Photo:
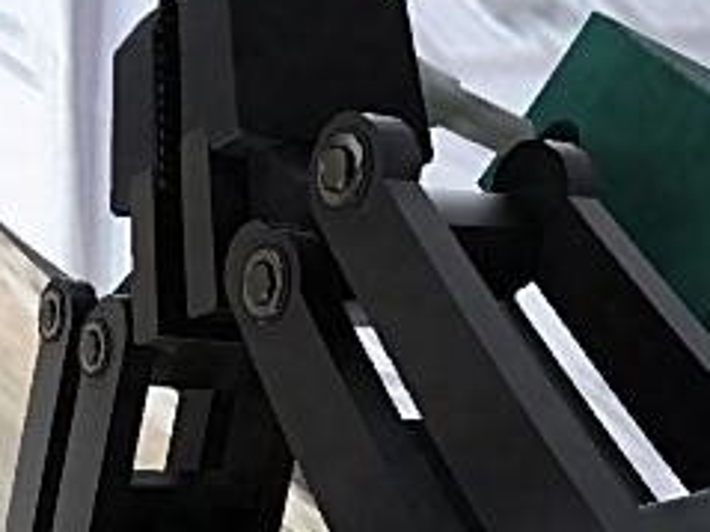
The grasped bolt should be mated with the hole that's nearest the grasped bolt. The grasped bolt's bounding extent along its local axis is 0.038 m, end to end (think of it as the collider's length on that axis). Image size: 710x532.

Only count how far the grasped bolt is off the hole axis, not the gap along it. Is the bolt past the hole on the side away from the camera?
No
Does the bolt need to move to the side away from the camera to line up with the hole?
Yes
